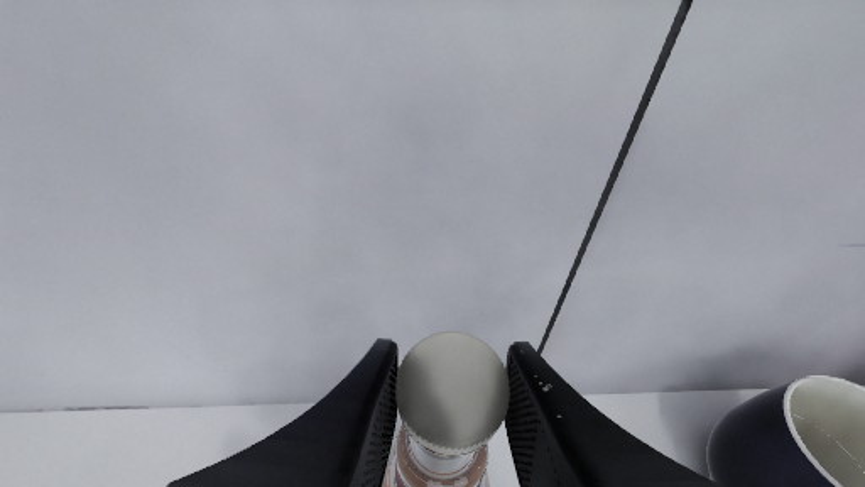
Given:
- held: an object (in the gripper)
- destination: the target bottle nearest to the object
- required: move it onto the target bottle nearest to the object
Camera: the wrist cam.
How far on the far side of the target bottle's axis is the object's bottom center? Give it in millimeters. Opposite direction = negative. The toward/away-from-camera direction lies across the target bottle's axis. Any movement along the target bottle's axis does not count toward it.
-3.8
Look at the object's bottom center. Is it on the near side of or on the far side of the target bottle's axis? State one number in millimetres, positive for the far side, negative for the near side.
-3.8
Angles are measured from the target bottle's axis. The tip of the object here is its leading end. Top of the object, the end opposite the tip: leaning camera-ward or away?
Camera-ward
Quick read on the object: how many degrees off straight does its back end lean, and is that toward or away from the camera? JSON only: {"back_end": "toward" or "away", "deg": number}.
{"back_end": "toward", "deg": 12}
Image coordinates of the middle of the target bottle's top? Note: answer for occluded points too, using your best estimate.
(445, 421)
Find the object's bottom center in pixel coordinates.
(450, 397)
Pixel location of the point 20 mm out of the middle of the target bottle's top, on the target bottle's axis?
(449, 396)
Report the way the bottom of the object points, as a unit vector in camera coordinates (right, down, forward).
[0.00, 0.55, 0.84]
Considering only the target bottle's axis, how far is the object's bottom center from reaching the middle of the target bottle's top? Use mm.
27.6 mm
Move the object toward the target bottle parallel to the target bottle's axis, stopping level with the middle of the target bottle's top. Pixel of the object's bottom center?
(445, 432)
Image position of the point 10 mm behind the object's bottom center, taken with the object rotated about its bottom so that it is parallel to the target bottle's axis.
(453, 382)
